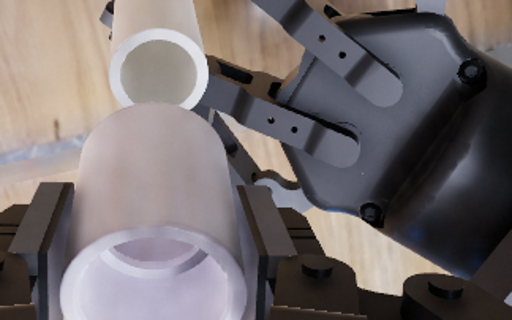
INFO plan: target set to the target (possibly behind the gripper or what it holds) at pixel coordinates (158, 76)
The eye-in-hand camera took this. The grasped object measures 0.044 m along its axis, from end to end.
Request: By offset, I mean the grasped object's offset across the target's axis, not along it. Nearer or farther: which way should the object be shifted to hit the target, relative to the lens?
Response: Nearer
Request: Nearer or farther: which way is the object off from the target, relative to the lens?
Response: Farther
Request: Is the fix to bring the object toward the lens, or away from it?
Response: Toward the lens, 7.6 mm.
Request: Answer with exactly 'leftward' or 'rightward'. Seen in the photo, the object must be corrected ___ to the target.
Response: rightward
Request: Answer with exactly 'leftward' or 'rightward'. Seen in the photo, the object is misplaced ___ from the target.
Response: leftward
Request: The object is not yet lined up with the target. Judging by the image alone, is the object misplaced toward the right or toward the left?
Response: Toward the left
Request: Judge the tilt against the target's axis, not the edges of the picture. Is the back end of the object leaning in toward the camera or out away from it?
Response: away
